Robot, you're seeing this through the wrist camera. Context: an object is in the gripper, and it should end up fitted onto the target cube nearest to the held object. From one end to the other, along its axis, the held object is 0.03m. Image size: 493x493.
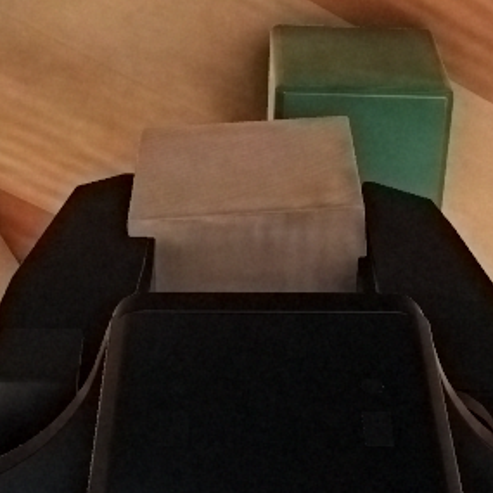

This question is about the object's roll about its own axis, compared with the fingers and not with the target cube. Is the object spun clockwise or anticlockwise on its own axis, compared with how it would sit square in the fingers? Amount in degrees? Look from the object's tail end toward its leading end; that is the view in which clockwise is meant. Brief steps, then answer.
Across its leading end, its midline runs from (152, 215) to (351, 202)
Square in the fingers, that would run from (151, 207) to (351, 210)
So it's rolled about 5° anticlockwise
=> 5° anticlockwise
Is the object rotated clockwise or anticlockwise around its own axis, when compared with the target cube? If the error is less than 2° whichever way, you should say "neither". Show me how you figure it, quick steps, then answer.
Across its leading end, its midline runs from (152, 215) to (351, 202)
Matched to the target cube, that would run from (151, 206) to (351, 211)
So it's rolled about 6° anticlockwise
=> Anticlockwise
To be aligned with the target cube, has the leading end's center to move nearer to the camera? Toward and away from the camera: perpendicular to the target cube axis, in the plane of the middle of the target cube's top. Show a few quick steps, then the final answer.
Leading end at (252, 208), target cube at (360, 171)
Gap along the axis ≈ 17.9 mm
Pushed straight on, it lands at (250, 156)
Its miss has a component of 26.0 px nearer to the camera
Scale that way ≈ 5.55 px/mm
Offset = 26.0 / 5.55 = 4.7 mm
=> No
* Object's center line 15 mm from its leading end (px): (253, 257)
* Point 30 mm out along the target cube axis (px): (376, 265)
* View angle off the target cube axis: 27°
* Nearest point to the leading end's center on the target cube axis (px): (369, 224)
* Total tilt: 1°
